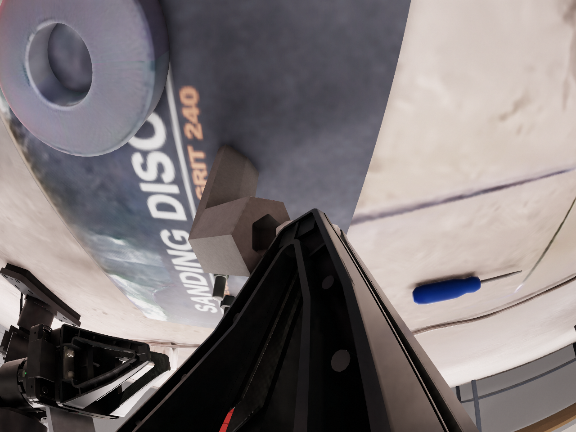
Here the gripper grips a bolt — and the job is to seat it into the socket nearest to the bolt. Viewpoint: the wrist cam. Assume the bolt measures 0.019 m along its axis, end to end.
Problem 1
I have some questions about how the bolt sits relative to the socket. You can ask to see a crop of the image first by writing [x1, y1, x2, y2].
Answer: [220, 190, 320, 290]
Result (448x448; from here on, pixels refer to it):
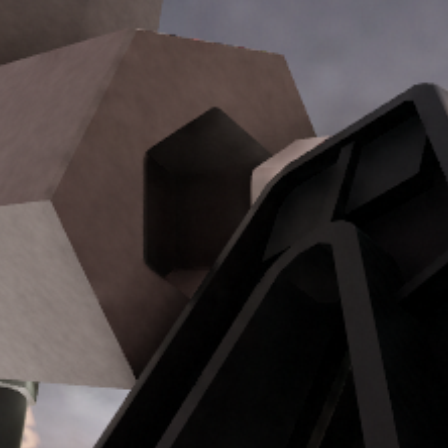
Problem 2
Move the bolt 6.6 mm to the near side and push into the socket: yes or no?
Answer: Yes. It's already straight, so go ahead.
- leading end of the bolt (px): [291, 211]
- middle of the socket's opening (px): [215, 210]
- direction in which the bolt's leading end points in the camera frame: [-0.70, 0.10, 0.71]
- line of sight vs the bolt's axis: 44°
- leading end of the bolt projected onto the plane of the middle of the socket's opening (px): [288, 211]
